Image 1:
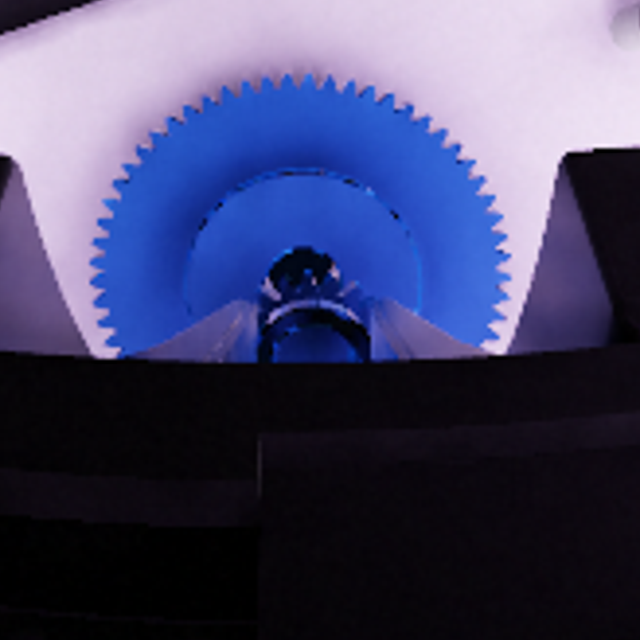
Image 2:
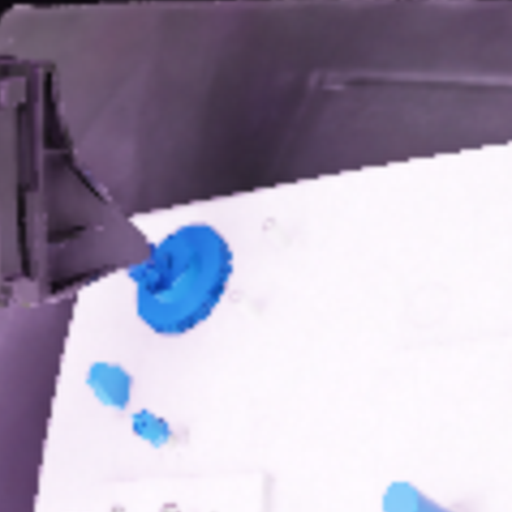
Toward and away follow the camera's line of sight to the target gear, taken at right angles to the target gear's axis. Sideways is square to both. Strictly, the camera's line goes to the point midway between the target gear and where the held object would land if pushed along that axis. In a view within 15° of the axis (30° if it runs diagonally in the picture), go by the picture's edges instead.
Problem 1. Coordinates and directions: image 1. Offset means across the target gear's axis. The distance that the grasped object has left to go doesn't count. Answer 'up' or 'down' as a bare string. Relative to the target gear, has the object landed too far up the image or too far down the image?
down
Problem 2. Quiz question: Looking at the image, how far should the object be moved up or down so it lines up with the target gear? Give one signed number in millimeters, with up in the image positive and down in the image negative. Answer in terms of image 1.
+8 mm
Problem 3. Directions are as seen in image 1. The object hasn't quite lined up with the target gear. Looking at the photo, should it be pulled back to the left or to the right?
It should be pulled back to the left.
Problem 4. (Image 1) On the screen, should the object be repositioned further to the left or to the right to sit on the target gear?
It should be repositioned further to the left.
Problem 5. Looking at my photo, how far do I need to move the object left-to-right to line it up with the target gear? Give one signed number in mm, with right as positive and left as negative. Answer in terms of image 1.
-1 mm
